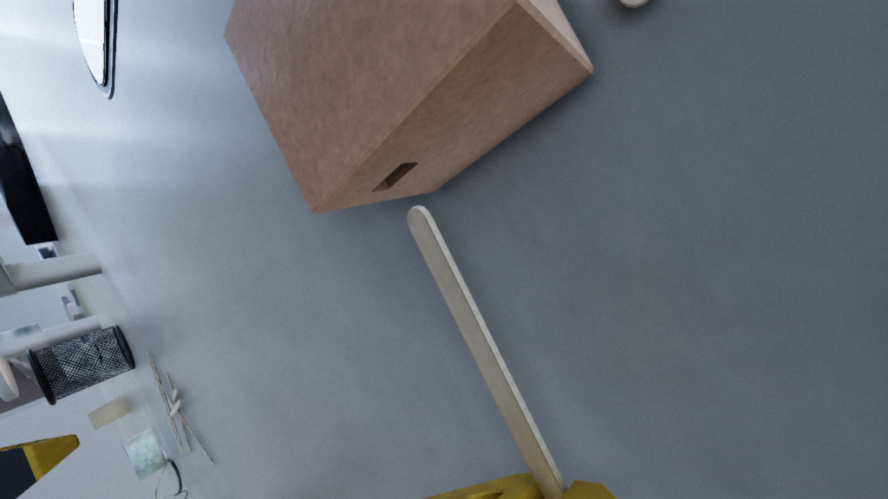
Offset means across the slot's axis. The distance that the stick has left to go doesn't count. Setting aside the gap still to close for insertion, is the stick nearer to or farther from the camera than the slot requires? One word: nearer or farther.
nearer
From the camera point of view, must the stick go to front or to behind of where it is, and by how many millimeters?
To behind, 3.6 mm
